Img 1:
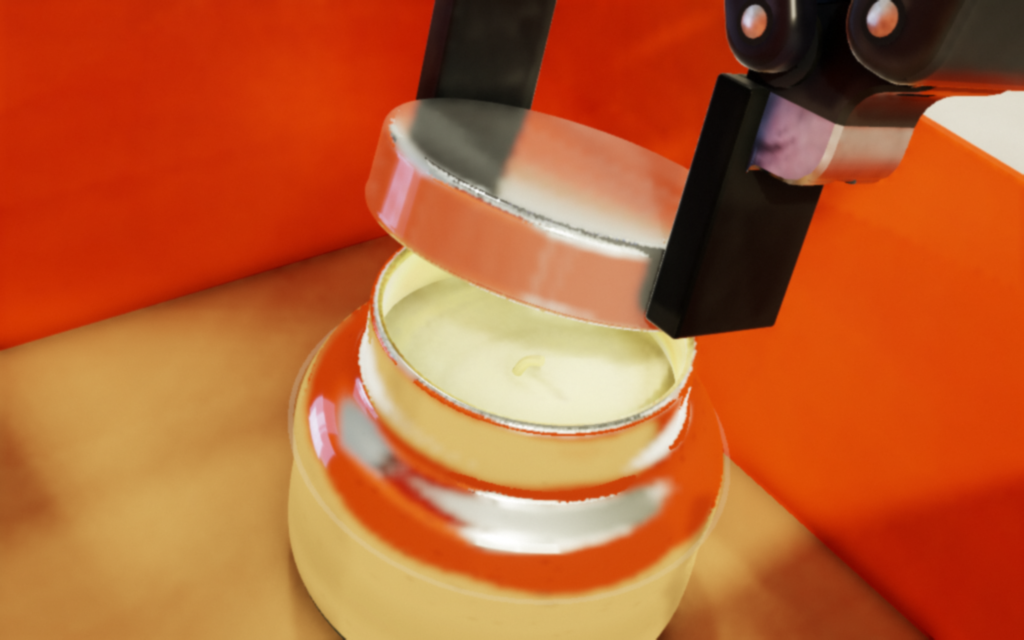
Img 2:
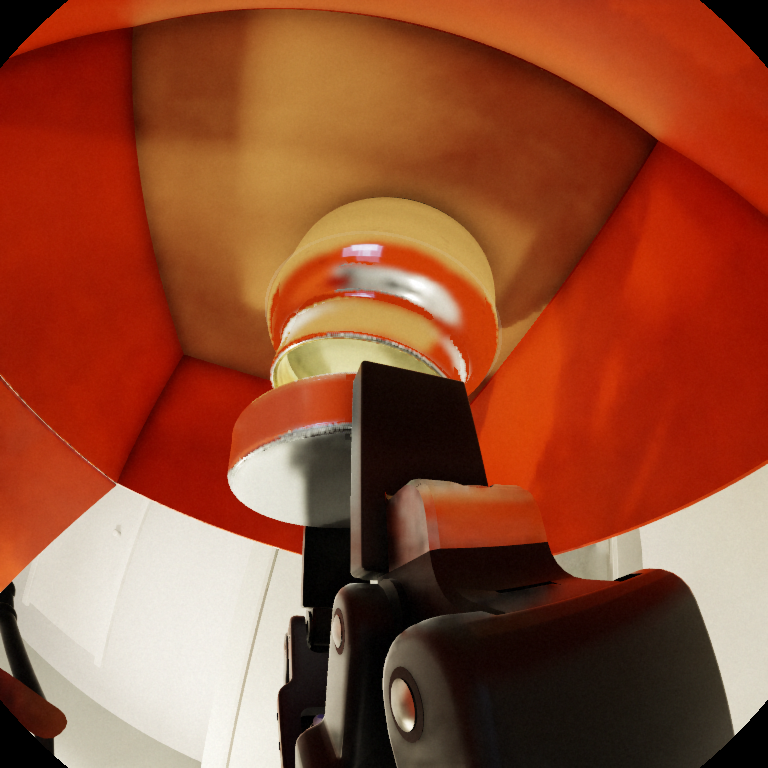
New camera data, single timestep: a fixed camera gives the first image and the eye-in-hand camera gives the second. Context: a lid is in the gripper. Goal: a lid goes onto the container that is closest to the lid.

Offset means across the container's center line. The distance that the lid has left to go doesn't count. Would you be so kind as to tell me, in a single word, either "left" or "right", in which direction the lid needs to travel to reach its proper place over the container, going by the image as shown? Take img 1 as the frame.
right
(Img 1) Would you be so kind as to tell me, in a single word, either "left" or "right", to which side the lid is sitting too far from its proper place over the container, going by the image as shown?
left
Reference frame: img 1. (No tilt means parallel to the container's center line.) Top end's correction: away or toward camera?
toward
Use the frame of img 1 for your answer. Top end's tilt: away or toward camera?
away
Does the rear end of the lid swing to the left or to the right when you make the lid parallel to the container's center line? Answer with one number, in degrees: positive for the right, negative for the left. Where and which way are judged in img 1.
-6
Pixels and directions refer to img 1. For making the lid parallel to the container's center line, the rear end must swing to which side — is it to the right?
No
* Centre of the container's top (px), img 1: [537, 312]
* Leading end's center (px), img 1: [548, 241]
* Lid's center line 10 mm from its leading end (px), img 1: [567, 186]
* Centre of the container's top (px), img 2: [361, 405]
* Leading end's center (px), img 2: [349, 448]
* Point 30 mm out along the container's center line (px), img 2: [338, 500]
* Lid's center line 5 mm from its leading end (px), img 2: [351, 465]
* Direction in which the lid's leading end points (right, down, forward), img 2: [-0.11, -0.76, 0.64]
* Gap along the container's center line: 15.2 mm
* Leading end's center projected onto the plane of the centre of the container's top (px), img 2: [361, 403]
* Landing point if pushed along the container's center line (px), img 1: [533, 310]
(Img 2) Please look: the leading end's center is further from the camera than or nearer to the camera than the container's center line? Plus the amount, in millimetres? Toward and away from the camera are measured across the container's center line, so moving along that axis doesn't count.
0.8 mm nearer
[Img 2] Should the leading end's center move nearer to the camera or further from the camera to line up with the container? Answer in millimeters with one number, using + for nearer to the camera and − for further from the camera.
-0.8
